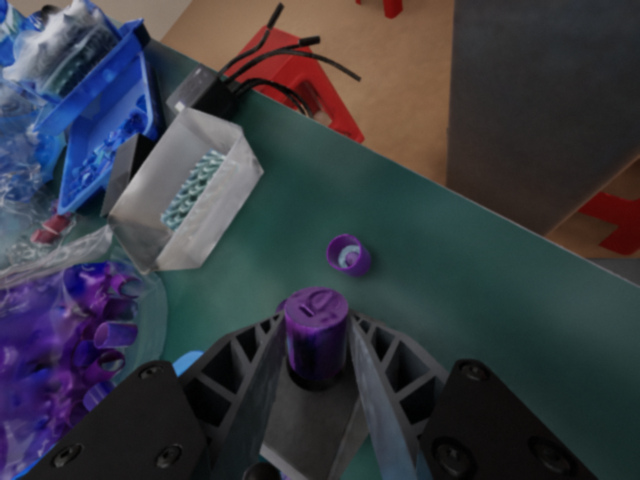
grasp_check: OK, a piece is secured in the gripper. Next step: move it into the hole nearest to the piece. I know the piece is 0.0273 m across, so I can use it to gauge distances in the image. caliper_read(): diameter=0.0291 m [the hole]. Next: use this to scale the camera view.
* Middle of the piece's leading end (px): [317, 354]
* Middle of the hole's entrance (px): [315, 359]
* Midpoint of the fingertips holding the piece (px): [317, 323]
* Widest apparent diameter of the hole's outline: 60 px
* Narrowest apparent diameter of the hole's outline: 58 px
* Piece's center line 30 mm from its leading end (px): [316, 304]
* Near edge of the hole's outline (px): [316, 391]
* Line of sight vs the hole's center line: 29 degrees
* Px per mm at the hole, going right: 2.0
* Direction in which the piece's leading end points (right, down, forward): [0.01, 0.91, 0.41]
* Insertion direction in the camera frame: [0.00, 0.82, 0.57]
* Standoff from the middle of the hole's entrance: 4.0 mm
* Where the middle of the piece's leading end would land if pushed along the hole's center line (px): [317, 358]
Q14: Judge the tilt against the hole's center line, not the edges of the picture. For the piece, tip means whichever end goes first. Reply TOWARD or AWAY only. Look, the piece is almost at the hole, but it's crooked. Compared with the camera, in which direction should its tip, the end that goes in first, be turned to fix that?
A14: AWAY
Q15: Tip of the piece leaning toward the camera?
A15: Yes
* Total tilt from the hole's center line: 11 degrees
